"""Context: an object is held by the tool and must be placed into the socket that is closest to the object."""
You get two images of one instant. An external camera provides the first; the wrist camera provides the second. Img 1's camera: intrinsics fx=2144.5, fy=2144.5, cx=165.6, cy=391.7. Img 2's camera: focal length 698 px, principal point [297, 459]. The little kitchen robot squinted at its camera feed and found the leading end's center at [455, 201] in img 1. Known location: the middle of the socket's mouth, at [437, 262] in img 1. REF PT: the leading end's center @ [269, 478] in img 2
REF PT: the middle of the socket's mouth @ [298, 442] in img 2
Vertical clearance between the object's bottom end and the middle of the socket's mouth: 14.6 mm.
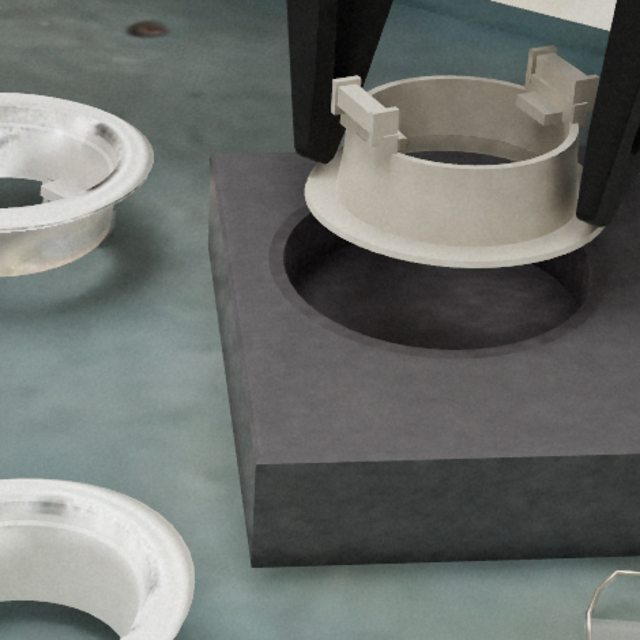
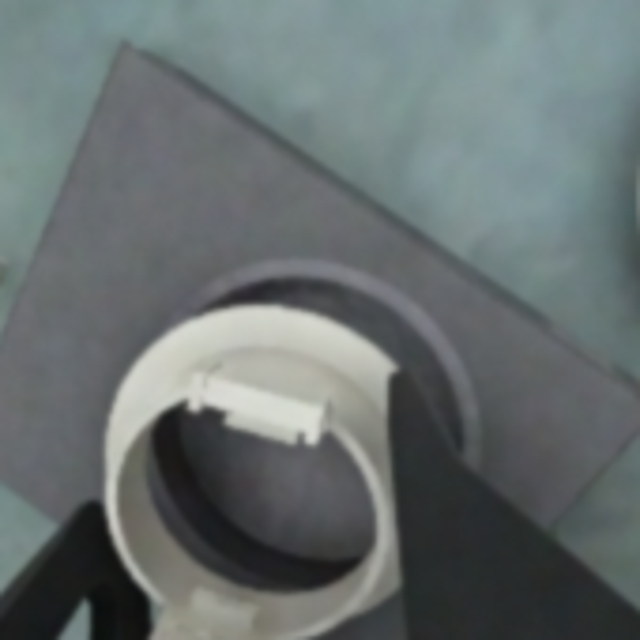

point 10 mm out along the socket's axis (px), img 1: [441, 221]
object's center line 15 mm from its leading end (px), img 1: [461, 134]
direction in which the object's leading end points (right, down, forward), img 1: [-0.01, 0.86, 0.52]
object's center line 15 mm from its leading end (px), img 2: [247, 513]
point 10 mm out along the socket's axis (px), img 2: [283, 458]
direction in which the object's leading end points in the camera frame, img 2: [0.20, -0.36, 0.91]
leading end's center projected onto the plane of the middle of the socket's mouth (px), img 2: [291, 453]
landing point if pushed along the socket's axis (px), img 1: [449, 261]

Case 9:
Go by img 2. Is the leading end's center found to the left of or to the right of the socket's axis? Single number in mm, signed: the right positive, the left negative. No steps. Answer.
-1.4

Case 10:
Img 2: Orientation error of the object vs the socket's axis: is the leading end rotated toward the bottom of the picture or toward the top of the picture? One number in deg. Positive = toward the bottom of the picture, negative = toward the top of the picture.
-2.7

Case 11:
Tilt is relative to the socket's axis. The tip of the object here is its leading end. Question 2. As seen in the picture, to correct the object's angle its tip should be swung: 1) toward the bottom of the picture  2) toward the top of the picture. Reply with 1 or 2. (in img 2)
1

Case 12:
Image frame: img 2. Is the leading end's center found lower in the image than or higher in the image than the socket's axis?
lower

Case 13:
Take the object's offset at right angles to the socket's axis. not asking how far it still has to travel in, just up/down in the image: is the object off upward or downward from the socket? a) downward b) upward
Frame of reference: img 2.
a

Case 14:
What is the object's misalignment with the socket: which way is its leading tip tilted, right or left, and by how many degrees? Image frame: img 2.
Left, 3.9 degrees
